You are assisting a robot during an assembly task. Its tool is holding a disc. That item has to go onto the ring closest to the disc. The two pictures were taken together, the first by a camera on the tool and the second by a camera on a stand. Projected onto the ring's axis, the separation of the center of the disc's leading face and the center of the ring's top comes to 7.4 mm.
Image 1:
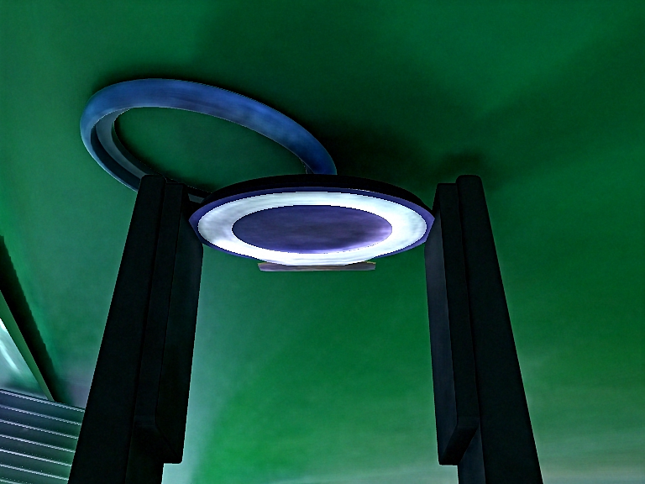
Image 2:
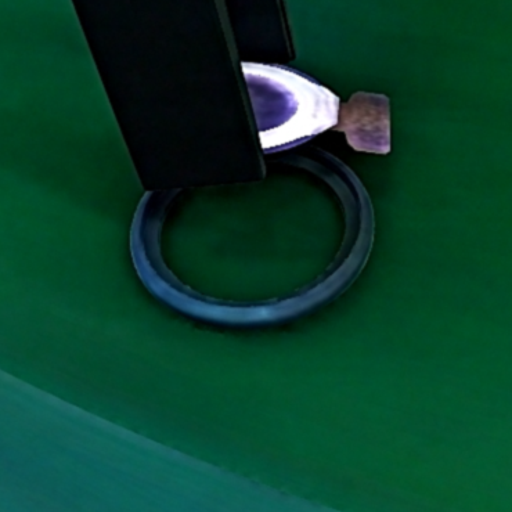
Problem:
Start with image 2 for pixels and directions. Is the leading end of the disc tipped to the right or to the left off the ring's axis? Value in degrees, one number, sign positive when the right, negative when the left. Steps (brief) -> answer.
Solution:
Leading end at [263, 115]
10 mm back along its center line: [264, 73]
If it were straight, that would be at [259, 78]
The difference has a component of 6.4 px to the right
At about 4.79 px/mm, that's 6.4 / 4.79 = 1.3 mm
Its rear end leans asin(1.3 / 10) = 7° that way, so its leading end points to the left
Answer: -7
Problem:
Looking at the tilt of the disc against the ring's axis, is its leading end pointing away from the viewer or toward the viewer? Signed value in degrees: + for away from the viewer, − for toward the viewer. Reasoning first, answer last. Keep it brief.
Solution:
If it were straight, the disc would be seen about 51° from end-on
It's seen about 61° from end-on
Its rear end leans 61 - 51 = 10° away from the viewer, so its leading end points toward the viewer
Answer: -10
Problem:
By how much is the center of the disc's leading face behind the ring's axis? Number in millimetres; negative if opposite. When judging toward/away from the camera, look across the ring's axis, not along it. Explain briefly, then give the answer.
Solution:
Image 2: leading end at [263, 115], ring at [249, 215]
Image 1: leading end at [313, 228], ring at [206, 172]
Let g be the gap along the axis, d the offset away from image 2's camera, and s the offset to the right in image 2
s ≈ 5.6 mm
In image 2 it looks 20.9 mm out along the axis: 0.68 g + 0.73 d - 0.02 s = 20.9
In image 1 it looks 4.3 mm out along the axis: 0.91 g - 0.2 d + 0.36 s = 4.3
Solving: g = 7.3 mm, d = 22.0 mm
Answer: +22.0
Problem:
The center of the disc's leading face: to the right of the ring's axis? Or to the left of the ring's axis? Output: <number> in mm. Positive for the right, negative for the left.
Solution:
+5.6
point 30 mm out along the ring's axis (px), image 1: [164, 320]
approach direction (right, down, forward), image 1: [0.19, -0.91, 0.37]
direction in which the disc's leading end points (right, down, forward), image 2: [0.02, 0.89, 0.45]
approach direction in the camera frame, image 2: [0.15, 0.79, 0.59]
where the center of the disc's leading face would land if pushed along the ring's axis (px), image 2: [266, 140]
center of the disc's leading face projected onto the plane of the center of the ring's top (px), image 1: [321, 193]
